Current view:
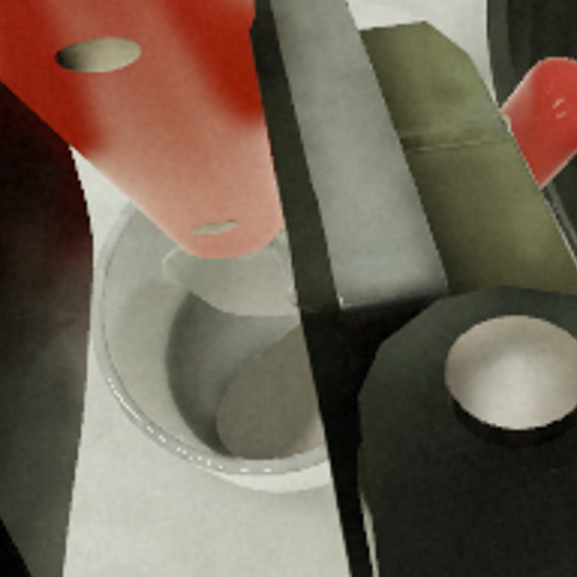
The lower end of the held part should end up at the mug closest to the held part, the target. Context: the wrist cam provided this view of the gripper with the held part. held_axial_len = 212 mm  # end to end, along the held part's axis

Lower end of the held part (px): x=278, y=313
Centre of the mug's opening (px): x=257, y=298
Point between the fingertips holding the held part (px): x=164, y=115
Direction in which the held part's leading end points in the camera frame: [0.06, 0.22, 0.97]
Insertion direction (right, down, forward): [0.06, 0.32, 0.95]
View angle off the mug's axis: 13.2°

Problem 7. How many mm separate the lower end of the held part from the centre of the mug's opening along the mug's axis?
Hard to tell when looking along the axis: probably 0 to 24 mm. A side view would help.
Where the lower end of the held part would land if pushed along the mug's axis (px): x=279, y=315
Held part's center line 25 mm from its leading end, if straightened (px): x=271, y=290

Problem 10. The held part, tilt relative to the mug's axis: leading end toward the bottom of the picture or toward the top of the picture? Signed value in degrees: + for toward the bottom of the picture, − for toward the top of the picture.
-5.6

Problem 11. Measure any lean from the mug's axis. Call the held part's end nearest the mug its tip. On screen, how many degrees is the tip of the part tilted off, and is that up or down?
5.6°, up

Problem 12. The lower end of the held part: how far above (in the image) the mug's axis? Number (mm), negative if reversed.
-4.2

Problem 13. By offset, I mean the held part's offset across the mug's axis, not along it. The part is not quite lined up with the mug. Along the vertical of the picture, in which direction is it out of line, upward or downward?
Downward
